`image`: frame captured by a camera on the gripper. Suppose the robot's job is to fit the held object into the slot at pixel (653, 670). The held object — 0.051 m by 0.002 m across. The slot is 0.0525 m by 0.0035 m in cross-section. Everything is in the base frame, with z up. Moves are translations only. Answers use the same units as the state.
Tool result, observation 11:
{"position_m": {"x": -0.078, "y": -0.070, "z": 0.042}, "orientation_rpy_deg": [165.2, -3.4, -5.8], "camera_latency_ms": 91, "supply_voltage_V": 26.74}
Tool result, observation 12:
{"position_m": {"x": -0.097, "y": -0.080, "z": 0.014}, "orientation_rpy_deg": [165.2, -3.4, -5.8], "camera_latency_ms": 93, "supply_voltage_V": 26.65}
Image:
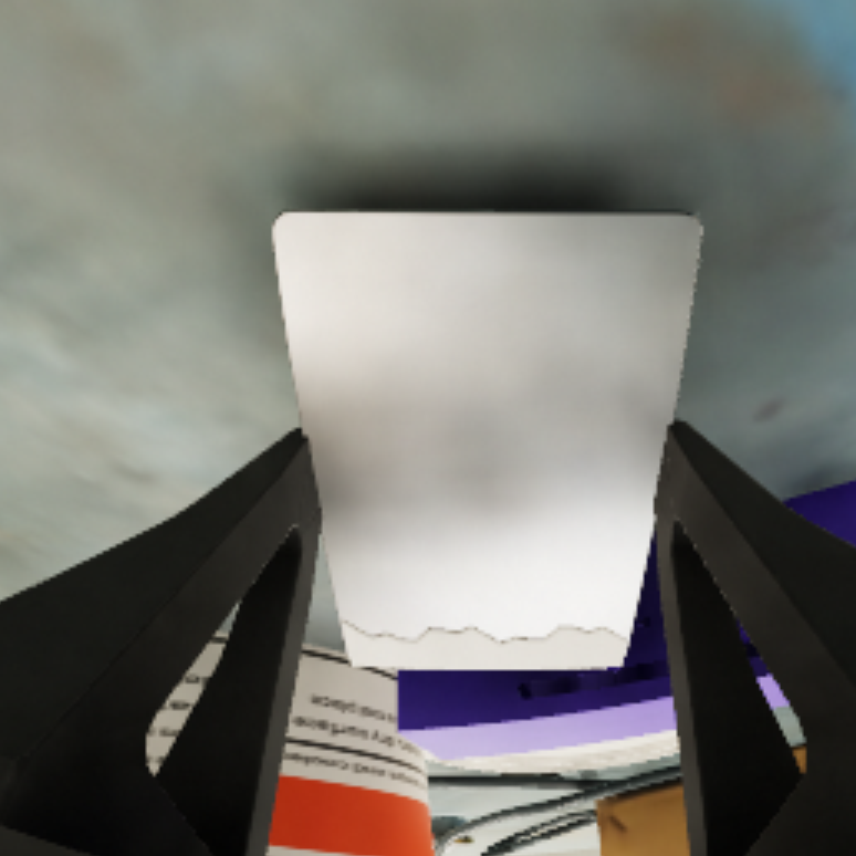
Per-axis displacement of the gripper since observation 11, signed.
{"x": -0.019, "y": -0.010, "z": -0.028}
